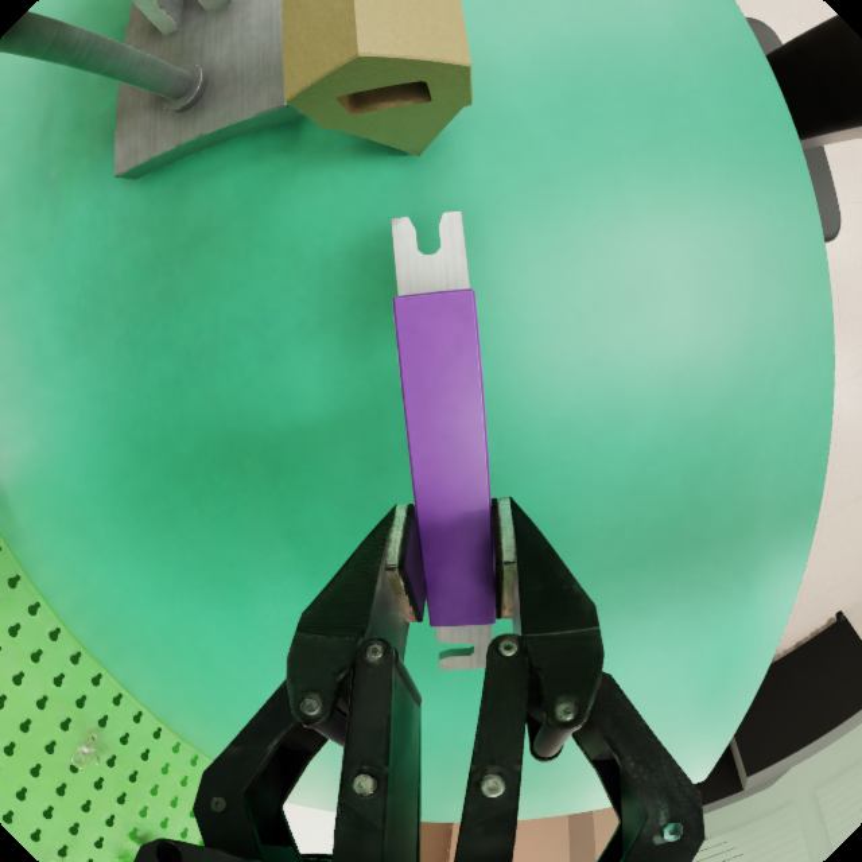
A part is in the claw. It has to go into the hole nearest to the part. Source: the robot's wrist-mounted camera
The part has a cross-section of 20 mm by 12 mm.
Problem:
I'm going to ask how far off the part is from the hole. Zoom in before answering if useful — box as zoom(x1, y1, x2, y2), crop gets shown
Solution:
zoom(200, 0, 690, 490)
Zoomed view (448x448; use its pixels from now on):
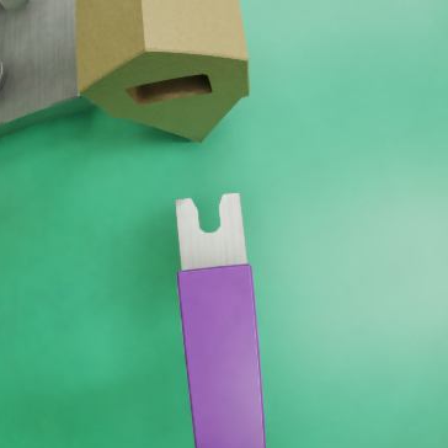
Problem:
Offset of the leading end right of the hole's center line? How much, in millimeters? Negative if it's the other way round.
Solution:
7.0
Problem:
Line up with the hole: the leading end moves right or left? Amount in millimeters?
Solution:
7.0 mm left
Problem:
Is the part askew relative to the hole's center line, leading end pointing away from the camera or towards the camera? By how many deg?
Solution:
11° away
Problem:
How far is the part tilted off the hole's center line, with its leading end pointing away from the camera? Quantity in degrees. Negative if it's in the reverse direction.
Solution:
11
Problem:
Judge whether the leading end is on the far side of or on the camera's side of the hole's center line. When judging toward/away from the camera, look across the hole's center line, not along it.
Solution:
far side
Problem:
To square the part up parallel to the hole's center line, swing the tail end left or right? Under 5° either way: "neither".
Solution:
neither
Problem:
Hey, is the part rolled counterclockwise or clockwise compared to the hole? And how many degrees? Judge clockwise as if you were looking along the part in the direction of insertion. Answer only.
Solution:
3° clockwise
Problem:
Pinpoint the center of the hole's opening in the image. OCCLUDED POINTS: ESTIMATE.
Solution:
(170, 89)
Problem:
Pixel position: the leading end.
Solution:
(207, 197)
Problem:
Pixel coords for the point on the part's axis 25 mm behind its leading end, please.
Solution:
(216, 283)
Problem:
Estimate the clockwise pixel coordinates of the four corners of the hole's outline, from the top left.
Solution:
(123, 89), (207, 73), (213, 93), (138, 105)
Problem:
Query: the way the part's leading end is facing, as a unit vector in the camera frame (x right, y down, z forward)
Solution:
[-0.10, -0.97, -0.20]
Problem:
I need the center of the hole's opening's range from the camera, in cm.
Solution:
11.2 cm
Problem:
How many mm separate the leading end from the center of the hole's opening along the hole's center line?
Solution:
33.1 mm
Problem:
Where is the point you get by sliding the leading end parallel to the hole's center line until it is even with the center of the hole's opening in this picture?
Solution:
(195, 93)
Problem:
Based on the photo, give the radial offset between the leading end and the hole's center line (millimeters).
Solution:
8.4
